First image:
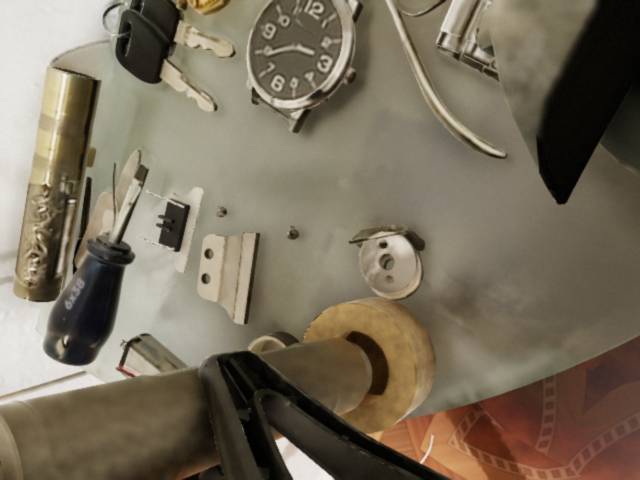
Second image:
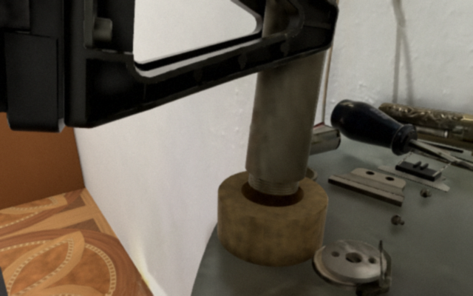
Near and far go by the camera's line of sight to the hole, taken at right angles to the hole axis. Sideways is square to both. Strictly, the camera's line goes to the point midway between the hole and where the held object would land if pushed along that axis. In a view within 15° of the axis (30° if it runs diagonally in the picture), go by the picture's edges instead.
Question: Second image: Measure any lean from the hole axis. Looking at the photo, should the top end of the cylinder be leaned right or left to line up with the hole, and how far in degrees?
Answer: Left, 4°
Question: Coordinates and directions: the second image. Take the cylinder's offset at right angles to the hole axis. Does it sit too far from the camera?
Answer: Yes.
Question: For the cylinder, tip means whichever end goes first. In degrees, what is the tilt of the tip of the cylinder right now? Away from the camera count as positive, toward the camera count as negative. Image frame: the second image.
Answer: -5°
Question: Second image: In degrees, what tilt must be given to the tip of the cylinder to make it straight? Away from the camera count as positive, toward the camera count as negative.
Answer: +5°
